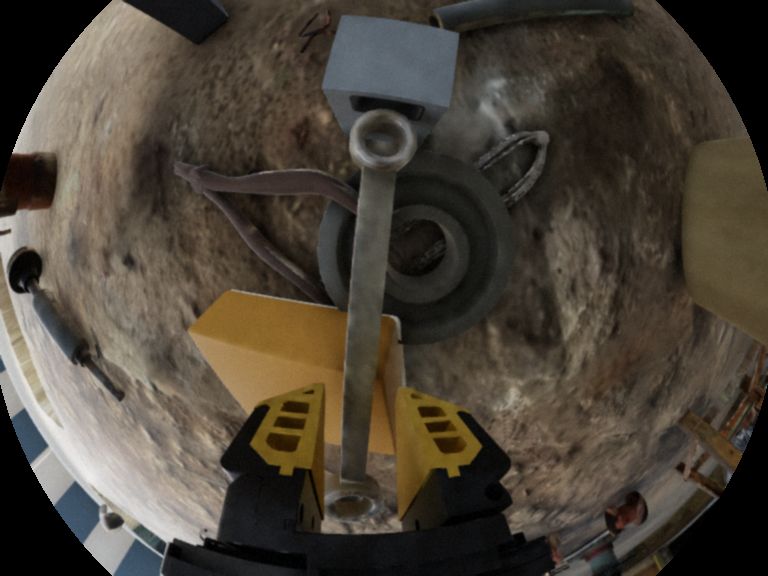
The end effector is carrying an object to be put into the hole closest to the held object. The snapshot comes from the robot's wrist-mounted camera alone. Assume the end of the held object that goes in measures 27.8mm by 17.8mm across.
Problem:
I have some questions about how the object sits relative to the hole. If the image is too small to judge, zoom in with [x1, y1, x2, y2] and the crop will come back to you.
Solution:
[220, 50, 520, 350]
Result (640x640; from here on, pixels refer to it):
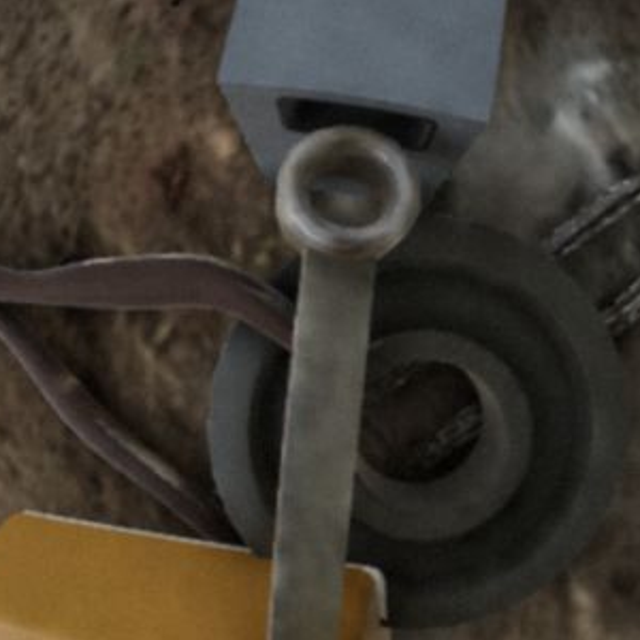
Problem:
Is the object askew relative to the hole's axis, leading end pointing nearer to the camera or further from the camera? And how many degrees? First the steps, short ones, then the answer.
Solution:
If it were straight, the object would be seen about 71° from end-on
It's seen about 62° from end-on
Its rear end leans 71 - 62 = 9° nearer to the camera, so its leading end points further from the camera
Answer: 9 deg further
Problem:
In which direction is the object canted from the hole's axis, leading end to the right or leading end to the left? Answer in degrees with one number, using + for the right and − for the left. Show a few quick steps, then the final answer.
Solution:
Leading end at (351, 139)
50 mm back along its center line: (329, 371)
If it were straight, that would be at (311, 369)
The difference has a component of 17.9 px to the right
At about 5.0 px/mm, that's 17.9 / 5.0 = 3.6 mm
Its rear end leans asin(3.6 / 50) = 4° that way, so its leading end points to the left
Answer: -4
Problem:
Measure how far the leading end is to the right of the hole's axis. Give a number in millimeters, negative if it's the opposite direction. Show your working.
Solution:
Leading end at (351, 139), hole at (356, 124)
Gap along the axis ≈ 4.6 mm
Pushed straight in, it lands at (354, 119)
Its miss has a component of 2.4 px to the left
Scale that way ≈ 4.79 px/mm
Offset = 2.4 / 4.79 = 0.5 mm
Answer: -0.5
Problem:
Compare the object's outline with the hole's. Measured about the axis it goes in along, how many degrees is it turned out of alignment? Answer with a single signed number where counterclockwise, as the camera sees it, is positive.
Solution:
-8 degrees
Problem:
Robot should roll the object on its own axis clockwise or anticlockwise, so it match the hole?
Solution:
anticlockwise
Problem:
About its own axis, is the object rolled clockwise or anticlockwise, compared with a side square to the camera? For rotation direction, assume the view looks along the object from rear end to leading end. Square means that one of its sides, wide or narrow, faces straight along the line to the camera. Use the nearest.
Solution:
clockwise
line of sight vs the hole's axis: 69 deg
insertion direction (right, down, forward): [0.16, -0.94, -0.29]
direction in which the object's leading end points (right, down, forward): [0.08, -0.99, -0.15]
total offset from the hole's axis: 2.6 mm
